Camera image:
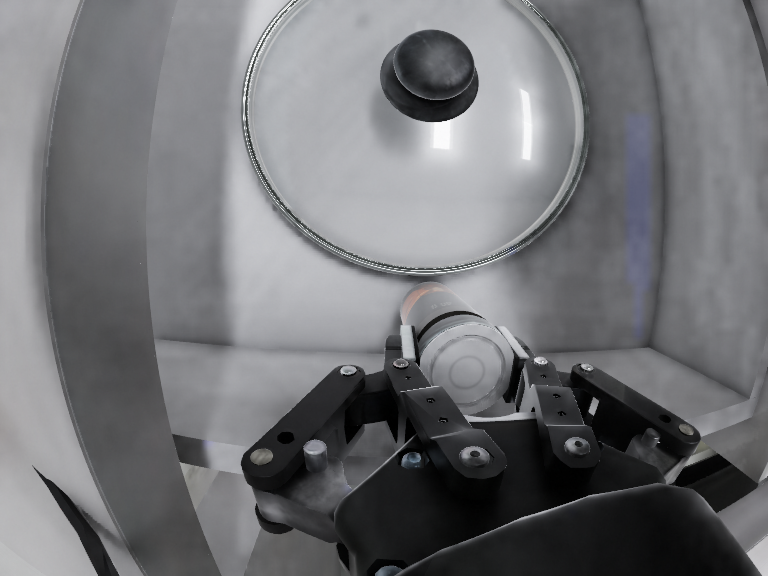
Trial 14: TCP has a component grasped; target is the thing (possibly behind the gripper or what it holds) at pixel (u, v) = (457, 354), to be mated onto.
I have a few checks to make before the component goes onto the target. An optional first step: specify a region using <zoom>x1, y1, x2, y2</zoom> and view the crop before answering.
<zoom>360, 260, 520, 420</zoom>
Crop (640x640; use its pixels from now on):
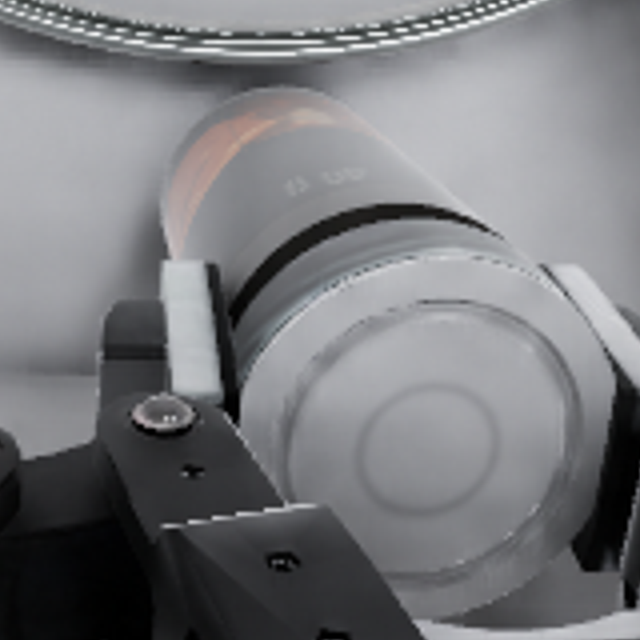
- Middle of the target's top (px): (389,377)
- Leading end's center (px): (401,399)
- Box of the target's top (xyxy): [213, 201, 558, 538]
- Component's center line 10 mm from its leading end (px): (422,439)
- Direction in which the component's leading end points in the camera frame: [-0.01, -0.22, 0.98]
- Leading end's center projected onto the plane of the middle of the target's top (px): (387,375)
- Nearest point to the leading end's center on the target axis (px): (404,401)
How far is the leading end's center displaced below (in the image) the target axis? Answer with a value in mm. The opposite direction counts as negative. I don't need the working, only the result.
-0.3
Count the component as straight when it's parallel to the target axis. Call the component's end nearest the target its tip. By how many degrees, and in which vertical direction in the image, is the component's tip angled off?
3° up
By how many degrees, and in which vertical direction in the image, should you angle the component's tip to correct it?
3° down
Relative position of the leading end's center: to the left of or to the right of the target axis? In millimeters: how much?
Left, 0.3 mm
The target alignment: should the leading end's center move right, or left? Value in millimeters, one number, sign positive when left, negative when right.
-0.3
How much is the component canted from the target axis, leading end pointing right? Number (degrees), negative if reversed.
+1
